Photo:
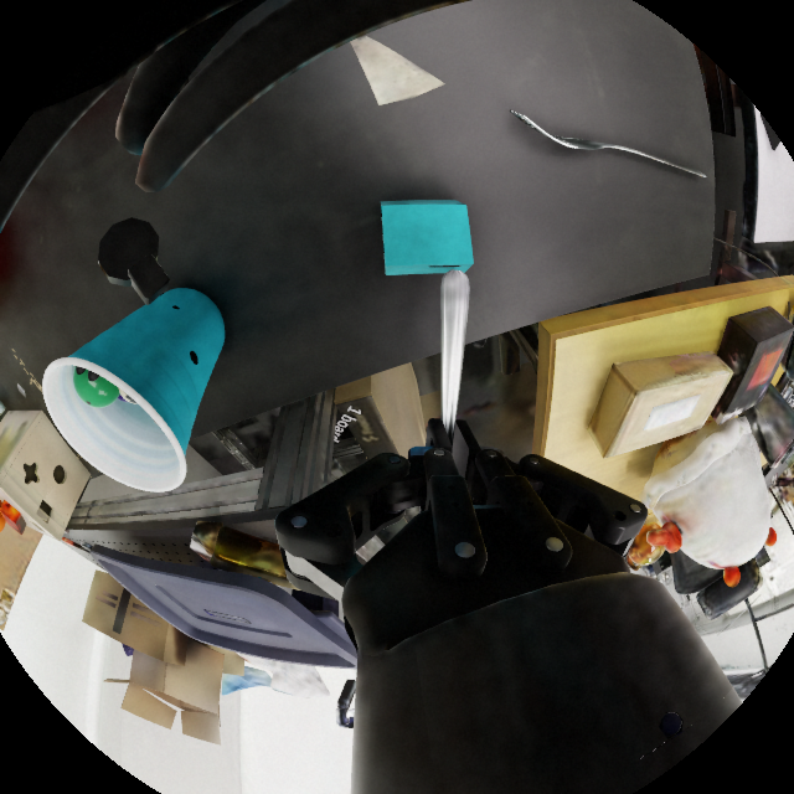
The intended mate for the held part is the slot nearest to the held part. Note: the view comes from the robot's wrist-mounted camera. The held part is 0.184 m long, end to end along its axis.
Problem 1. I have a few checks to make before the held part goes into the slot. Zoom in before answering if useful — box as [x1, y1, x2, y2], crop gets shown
[390, 210, 530, 350]
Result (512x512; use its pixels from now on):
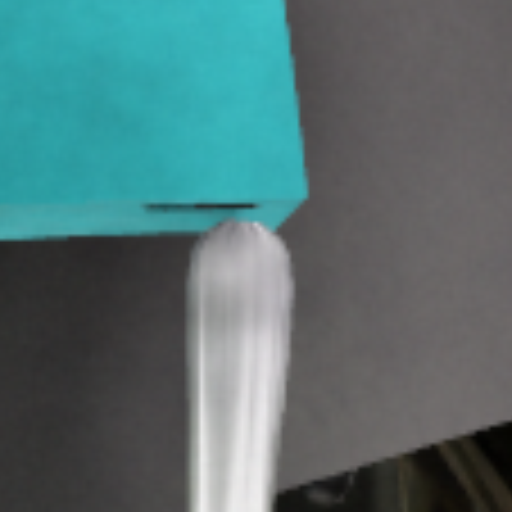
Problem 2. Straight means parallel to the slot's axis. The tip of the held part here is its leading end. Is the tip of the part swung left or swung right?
It's swung right.
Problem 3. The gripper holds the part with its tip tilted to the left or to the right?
The tip is tilted to the right.
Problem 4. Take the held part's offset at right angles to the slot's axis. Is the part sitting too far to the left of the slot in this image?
No
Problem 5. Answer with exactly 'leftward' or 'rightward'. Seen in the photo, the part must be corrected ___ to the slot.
leftward
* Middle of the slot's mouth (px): [198, 207]
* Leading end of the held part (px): [241, 221]
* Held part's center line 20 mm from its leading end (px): [239, 358]
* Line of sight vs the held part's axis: 76°
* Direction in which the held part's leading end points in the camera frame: [0.03, -0.99, -0.17]
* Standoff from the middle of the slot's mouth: 2.5 mm
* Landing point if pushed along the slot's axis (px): [240, 204]
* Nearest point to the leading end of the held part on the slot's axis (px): [200, 224]
